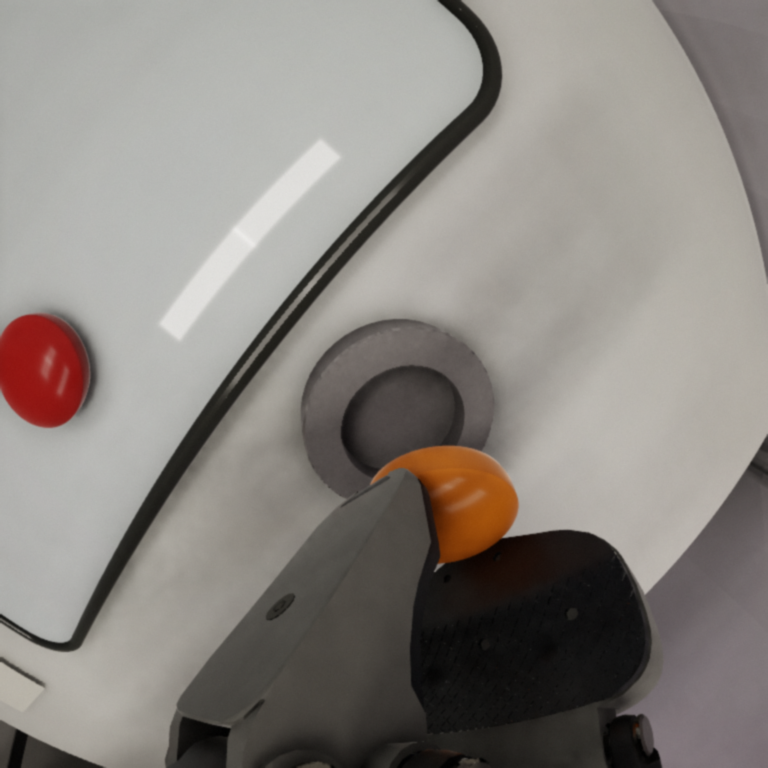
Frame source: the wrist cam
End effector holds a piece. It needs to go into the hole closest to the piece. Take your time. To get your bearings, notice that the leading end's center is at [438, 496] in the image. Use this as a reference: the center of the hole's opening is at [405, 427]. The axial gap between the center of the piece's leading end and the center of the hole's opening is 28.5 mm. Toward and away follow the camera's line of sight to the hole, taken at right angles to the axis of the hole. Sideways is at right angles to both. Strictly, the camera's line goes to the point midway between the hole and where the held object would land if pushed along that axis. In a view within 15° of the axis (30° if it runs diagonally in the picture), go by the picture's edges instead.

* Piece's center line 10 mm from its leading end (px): [443, 537]
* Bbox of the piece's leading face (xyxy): [365, 444, 508, 535]
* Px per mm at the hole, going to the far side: 3.3
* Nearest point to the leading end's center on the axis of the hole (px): [447, 488]
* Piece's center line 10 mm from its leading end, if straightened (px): [457, 526]
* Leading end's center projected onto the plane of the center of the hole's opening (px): [398, 433]

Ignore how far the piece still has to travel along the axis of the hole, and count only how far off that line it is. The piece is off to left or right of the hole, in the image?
Left

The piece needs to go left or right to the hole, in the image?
Right

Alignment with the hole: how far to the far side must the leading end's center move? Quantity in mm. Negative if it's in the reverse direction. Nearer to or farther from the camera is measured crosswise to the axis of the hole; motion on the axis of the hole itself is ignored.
0

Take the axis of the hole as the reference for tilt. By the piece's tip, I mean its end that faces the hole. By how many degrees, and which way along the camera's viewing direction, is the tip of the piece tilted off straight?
6° toward the camera

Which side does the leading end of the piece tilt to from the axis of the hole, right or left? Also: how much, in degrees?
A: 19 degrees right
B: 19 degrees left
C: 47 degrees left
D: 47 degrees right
A

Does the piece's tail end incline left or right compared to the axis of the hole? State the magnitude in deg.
19 degrees left
